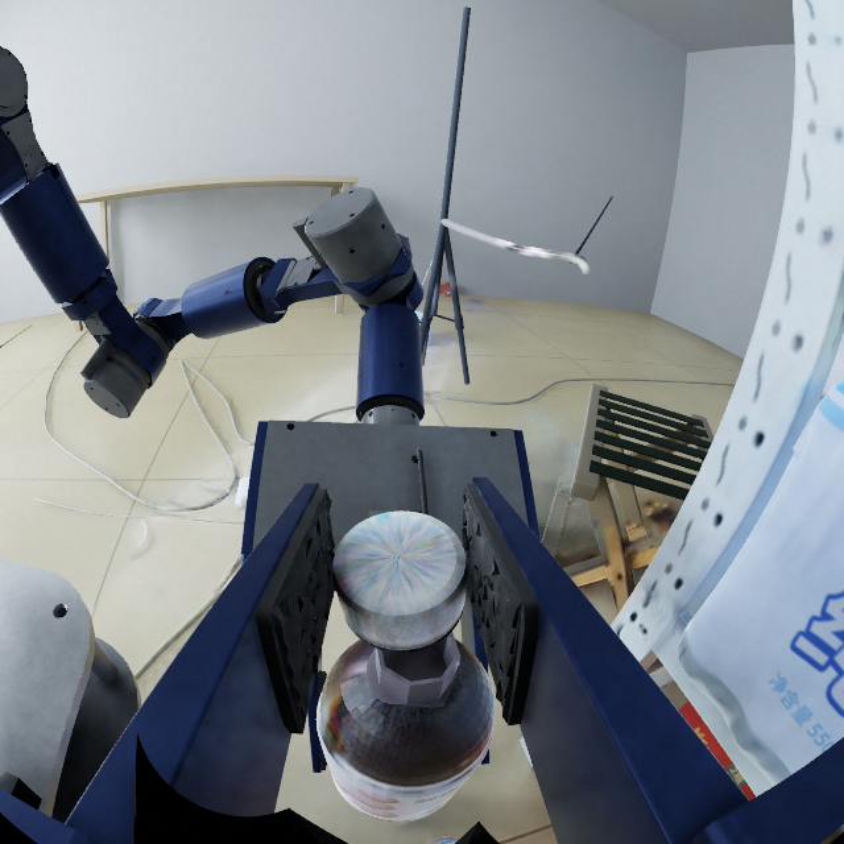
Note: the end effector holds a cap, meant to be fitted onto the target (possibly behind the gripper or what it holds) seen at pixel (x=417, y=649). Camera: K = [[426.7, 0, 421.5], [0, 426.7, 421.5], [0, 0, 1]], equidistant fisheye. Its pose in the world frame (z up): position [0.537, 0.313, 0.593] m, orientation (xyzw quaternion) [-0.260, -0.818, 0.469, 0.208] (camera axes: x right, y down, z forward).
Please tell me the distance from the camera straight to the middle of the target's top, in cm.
13.7 cm
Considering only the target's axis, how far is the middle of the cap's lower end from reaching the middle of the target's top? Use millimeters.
27.1 mm
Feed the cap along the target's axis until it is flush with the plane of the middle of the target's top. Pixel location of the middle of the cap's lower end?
[397, 650]
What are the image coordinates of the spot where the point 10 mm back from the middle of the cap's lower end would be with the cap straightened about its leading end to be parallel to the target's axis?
[405, 573]
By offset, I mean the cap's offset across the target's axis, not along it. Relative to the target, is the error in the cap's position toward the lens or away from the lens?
Toward the lens
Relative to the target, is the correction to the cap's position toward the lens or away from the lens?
Away from the lens
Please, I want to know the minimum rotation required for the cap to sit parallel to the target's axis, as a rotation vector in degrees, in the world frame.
[1, -9, 0]
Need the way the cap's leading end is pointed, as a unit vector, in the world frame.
[-0.16, -0.01, -0.99]
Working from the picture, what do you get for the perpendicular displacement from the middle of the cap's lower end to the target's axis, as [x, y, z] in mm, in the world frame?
[-5.5, 3.3, 0.0]
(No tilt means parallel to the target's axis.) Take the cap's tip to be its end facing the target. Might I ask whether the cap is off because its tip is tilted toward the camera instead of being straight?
No
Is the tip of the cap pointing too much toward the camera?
No
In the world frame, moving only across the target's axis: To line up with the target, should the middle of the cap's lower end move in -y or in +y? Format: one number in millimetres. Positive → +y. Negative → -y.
+3.3
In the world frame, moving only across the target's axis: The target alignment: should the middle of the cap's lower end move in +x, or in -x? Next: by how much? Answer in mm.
5.5 mm -x
